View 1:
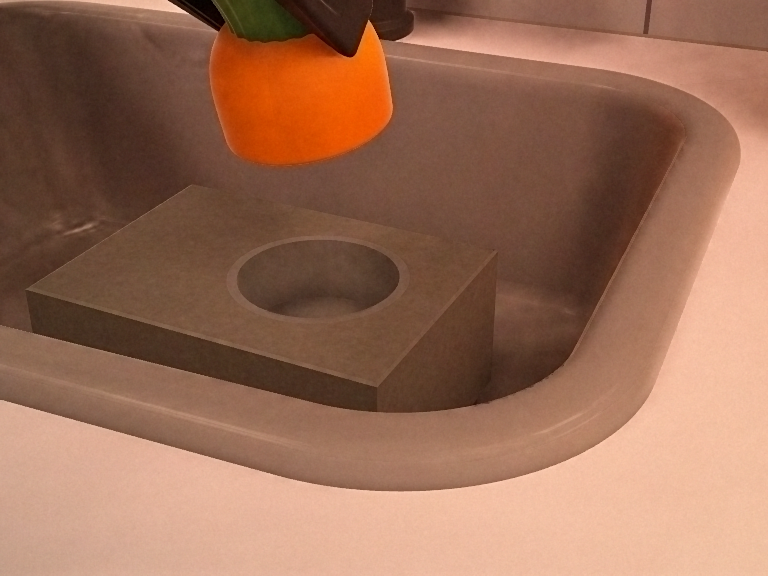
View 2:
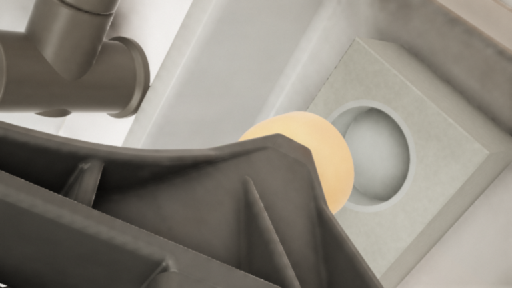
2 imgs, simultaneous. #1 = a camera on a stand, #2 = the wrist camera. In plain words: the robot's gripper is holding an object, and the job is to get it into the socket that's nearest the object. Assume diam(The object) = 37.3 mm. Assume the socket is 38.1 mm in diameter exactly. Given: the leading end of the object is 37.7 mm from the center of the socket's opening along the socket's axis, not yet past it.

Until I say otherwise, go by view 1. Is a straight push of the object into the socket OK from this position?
No. Tilt the object's tail end 9.7 degrees to the right and 6.9 degrees away from the viewer, pivoting on its leading end. Shift the object 0.9 mm to the right. Then slide it straight in.
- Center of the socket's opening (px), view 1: (317, 276)
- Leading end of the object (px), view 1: (308, 122)
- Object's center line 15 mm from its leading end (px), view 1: (294, 59)
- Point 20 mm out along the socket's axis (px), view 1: (315, 197)
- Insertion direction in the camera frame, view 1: [0.00, 0.87, 0.48]
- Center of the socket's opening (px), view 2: (363, 156)
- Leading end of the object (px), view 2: (304, 165)
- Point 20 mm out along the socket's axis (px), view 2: (334, 159)
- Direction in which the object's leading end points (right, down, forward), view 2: [0.56, -0.23, 0.80]
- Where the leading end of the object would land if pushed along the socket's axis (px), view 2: (361, 158)
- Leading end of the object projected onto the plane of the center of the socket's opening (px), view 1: (313, 275)
